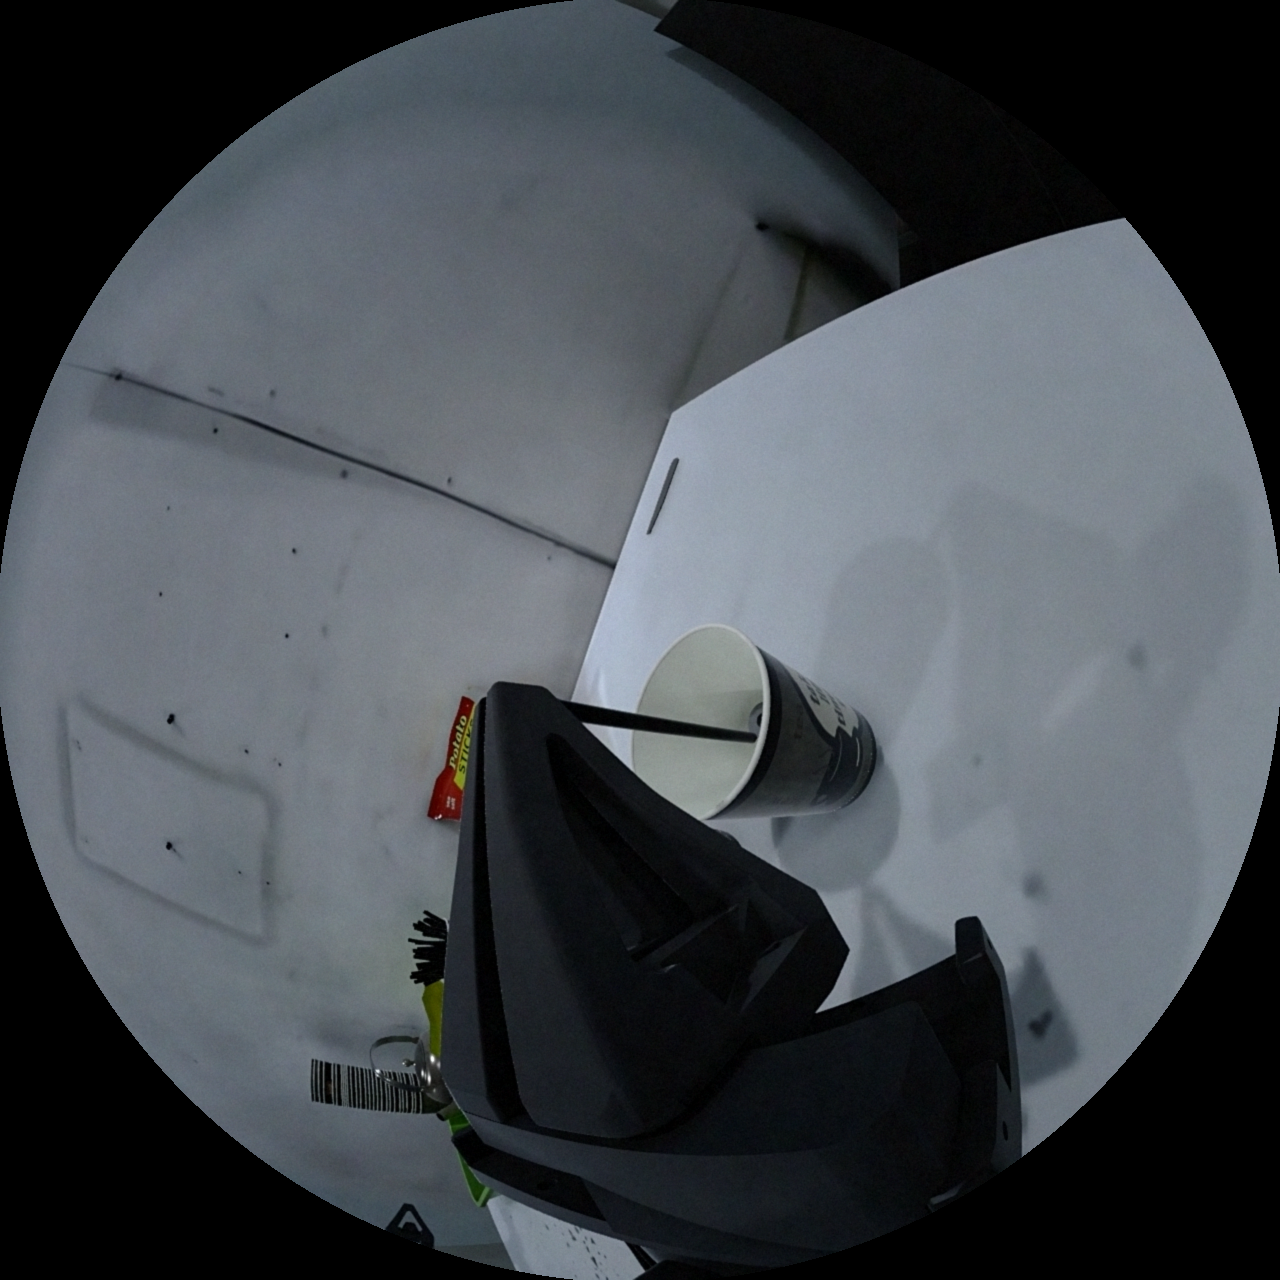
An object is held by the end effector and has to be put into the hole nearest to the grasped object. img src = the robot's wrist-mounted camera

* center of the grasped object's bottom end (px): (751, 738)
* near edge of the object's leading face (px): (756, 739)
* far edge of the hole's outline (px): (756, 718)
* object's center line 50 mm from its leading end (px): (686, 729)
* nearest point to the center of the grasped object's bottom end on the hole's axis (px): (755, 718)
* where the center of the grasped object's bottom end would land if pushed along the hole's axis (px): (758, 739)
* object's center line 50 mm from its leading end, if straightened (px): (654, 712)

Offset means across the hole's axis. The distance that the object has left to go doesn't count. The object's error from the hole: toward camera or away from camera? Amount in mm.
Toward camera, 1.2 mm.

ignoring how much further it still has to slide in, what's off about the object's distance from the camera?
it's too close

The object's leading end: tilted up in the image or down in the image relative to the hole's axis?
up

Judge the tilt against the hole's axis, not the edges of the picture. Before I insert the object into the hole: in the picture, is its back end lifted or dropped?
Dropped

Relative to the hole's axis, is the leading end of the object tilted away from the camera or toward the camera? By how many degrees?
away, 20 degrees

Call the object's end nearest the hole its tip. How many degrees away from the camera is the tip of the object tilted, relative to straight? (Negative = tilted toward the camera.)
20°
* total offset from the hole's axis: 8.6 mm
